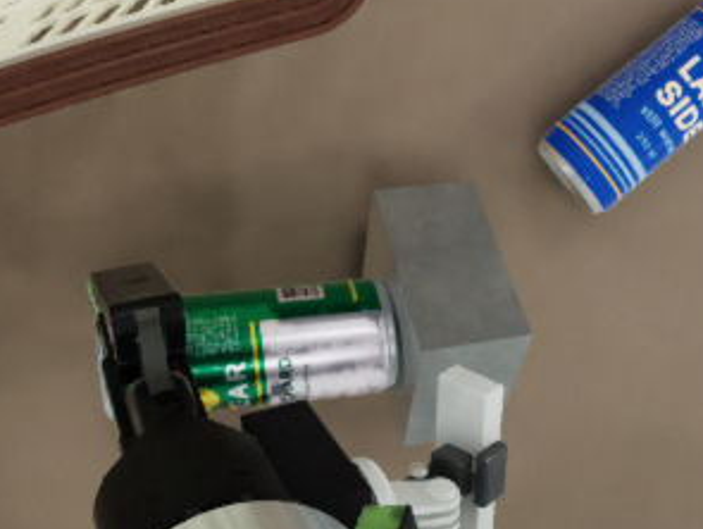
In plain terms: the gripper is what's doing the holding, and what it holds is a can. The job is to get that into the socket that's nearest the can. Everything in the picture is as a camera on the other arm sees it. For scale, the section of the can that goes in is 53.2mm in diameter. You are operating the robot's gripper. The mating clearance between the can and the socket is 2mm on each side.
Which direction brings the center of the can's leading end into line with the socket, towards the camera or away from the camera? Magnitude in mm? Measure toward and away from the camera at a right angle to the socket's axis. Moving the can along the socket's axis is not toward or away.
Can't tell exactly from this view: somewhere between 2.0 mm away and 25.0 mm away. I'd look again from closer, or from another side.
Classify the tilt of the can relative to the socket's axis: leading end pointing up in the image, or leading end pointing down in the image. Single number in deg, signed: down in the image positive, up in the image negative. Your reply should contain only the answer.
+2
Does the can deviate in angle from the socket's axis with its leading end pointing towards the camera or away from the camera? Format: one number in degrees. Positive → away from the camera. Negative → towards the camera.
-2
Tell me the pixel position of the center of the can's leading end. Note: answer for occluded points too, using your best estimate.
[387, 333]
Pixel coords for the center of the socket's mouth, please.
[388, 334]
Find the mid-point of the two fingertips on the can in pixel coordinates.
[118, 335]
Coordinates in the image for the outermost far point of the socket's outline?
[376, 336]
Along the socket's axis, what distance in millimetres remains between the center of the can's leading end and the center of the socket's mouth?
3.6 mm
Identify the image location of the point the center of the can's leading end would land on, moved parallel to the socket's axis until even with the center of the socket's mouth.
[394, 332]
